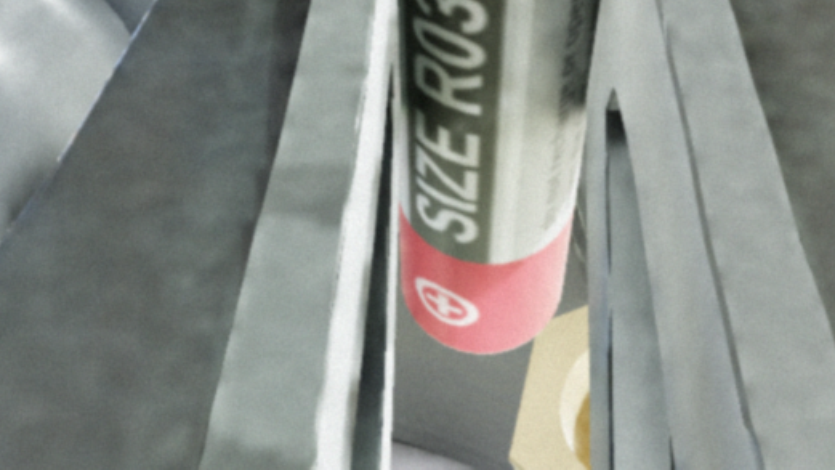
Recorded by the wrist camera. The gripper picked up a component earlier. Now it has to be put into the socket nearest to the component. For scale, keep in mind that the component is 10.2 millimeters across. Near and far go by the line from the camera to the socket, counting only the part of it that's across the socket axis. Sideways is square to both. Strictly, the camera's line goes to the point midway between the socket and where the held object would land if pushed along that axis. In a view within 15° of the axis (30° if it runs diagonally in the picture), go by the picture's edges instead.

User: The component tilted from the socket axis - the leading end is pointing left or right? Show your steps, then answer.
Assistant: Leading end at [480, 290]
20 mm back along its center line: [489, 125]
If it were straight, that would be at [392, 136]
The difference has a component of 92.2 px right
At about 18.42 px/mm, that's 92.2 / 18.42 = 5.0 mm
Its tail end leans asin(5.0 / 20) = 14° that way, so its leading end points left
Final answer: Left
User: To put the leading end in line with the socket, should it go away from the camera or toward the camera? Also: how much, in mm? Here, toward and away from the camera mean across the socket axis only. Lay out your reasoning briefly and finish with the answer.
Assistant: Leading end at [480, 290], socket at [641, 405]
Gap along the axis ≈ 33.4 mm
Pushed straight in, it lands at [580, 463]
Its miss has a component of 23.2 px toward the camera
Scale that way ≈ 11.88 px/mm
Offset = 23.2 / 11.88 = 2.0 mm
Final answer: Away, 2.0 mm
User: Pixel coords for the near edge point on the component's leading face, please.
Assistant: [511, 358]
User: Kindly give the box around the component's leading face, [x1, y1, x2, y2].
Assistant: [404, 222, 558, 363]
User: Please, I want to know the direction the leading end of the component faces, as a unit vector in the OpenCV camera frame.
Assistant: [0.02, 0.59, 0.81]
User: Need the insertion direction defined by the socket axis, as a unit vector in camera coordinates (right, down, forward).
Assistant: [0.28, 0.56, 0.78]
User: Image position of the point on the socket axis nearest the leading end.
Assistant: [559, 220]
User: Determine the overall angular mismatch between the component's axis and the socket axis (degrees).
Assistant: 15 deg
